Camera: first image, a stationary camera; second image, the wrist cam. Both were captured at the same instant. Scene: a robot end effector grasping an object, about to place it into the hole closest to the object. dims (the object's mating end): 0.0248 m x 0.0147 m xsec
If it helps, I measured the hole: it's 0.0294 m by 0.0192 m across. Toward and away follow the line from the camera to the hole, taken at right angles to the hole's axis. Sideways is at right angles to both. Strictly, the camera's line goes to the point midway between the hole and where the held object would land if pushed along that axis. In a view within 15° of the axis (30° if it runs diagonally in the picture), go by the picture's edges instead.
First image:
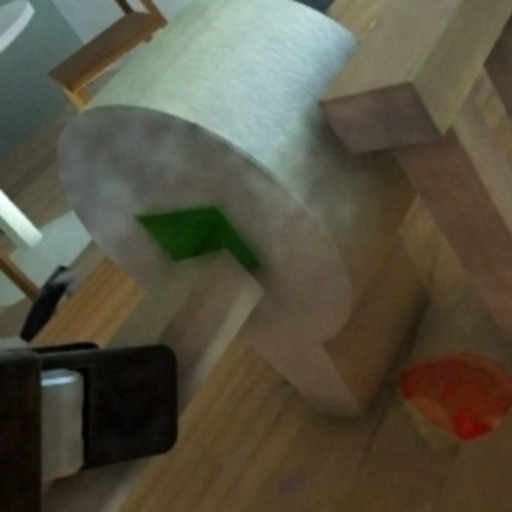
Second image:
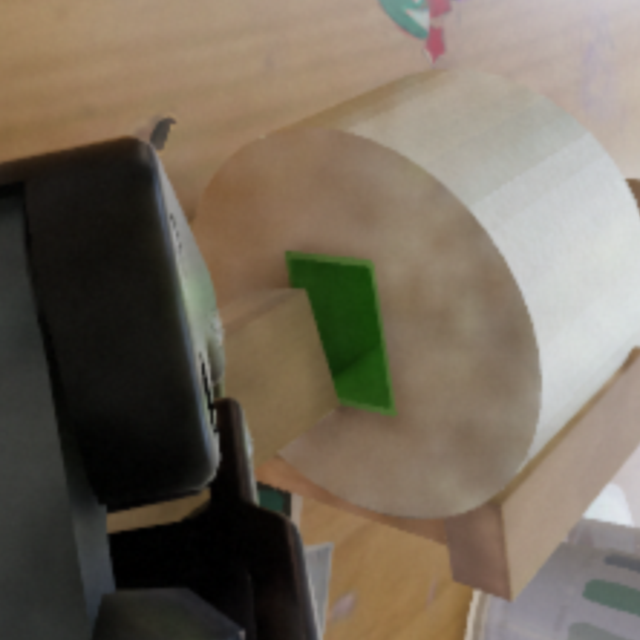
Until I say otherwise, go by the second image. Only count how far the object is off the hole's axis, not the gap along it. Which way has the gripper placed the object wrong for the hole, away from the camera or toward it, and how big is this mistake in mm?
Away from the camera, 8.3 mm.
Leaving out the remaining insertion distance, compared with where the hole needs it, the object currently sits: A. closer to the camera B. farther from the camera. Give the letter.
B
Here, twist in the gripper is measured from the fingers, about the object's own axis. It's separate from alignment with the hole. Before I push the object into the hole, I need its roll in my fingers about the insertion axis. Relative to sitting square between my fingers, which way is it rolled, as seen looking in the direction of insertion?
Counterclockwise
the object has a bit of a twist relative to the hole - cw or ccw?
ccw
